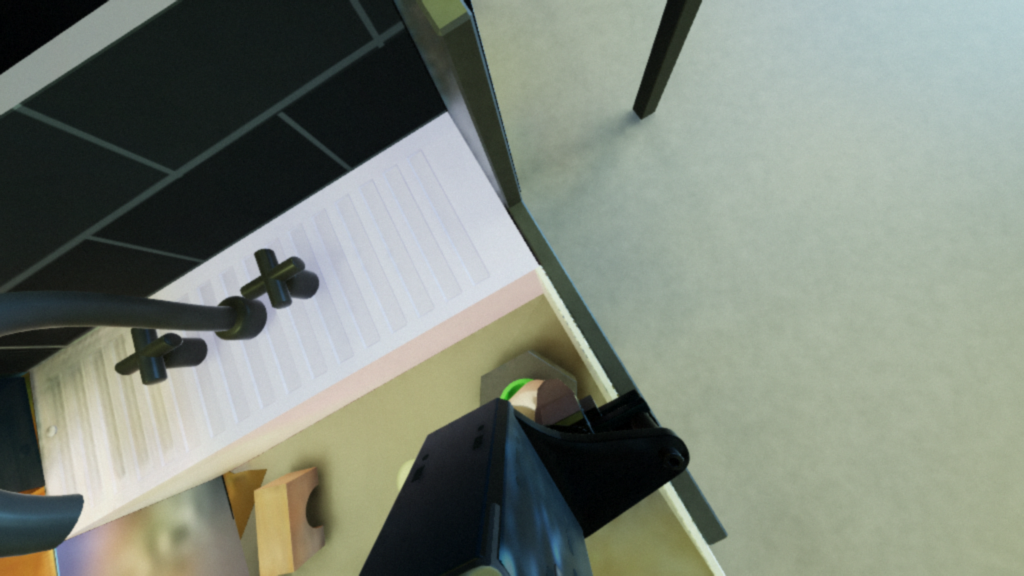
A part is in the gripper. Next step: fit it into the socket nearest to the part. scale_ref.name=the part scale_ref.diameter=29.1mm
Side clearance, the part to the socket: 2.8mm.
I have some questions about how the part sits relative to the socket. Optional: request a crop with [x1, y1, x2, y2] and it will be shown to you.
[500, 340, 620, 460]
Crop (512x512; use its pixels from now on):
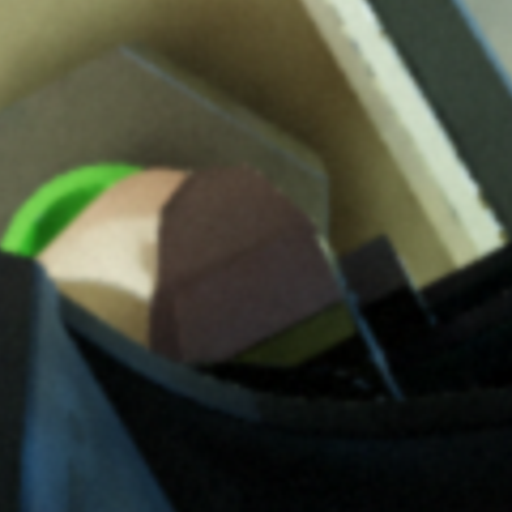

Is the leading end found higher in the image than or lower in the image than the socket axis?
higher

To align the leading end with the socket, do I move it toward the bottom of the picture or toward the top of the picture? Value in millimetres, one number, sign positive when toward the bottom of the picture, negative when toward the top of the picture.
+6

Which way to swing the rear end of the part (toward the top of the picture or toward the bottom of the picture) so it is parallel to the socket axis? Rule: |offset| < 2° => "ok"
ok
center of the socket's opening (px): (114, 292)
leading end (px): (164, 262)
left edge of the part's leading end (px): (75, 259)
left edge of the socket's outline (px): (11, 288)
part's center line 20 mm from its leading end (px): (151, 287)
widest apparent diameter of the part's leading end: 191 px
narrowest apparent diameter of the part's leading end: 176 px
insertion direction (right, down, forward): [0.16, 0.16, 0.97]
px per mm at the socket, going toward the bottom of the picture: 6.4
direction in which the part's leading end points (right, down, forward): [0.18, 0.18, 0.97]
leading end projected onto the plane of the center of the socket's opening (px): (165, 258)
